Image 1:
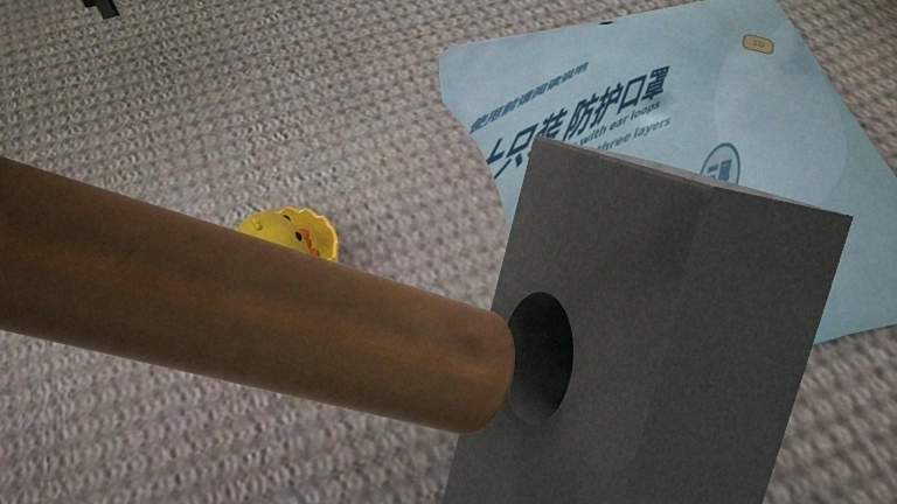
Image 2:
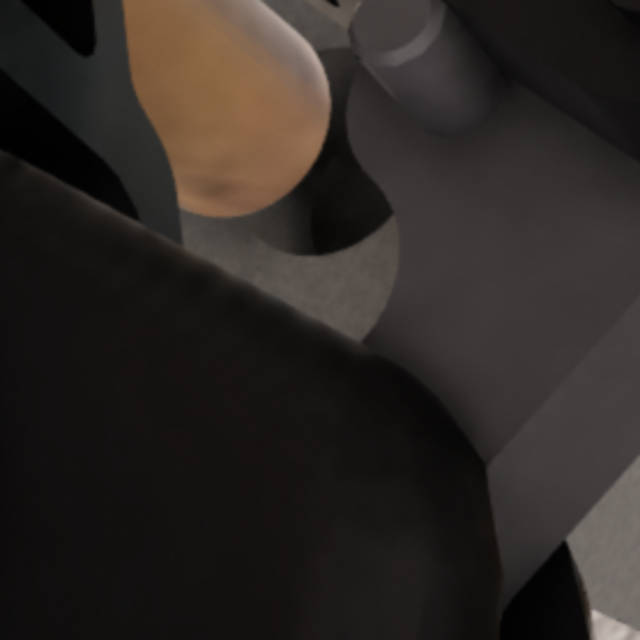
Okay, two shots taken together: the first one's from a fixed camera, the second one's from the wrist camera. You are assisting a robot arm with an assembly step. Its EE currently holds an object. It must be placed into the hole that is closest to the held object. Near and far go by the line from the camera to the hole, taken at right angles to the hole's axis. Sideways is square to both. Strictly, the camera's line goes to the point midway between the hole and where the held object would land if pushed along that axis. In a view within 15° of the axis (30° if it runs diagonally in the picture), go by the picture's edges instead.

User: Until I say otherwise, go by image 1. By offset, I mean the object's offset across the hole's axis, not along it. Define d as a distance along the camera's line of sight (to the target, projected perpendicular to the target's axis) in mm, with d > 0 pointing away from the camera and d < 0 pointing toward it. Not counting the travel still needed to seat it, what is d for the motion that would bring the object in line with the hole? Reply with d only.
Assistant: 0.9
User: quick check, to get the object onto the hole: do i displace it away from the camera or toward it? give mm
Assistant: away from the camera, 0.9 mm
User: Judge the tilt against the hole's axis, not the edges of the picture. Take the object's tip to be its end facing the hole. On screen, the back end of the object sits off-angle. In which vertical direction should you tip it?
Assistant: Down
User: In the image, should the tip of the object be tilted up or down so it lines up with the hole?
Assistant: up
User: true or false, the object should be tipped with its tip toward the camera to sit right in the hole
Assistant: true
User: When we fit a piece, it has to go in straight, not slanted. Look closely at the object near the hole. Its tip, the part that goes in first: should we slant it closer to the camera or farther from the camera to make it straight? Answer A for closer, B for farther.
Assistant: A
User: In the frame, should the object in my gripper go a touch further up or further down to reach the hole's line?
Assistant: up
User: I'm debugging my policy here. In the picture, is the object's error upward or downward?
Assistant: Downward
